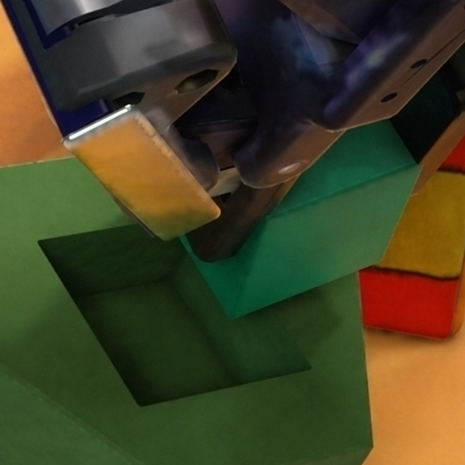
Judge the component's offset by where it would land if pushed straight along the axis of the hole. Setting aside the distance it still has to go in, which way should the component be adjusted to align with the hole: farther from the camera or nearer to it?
Nearer
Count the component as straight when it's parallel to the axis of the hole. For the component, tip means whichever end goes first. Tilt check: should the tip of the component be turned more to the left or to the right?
left
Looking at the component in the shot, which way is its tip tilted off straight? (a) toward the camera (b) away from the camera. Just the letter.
b
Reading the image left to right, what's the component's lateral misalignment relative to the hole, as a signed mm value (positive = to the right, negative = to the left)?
+5.5 mm
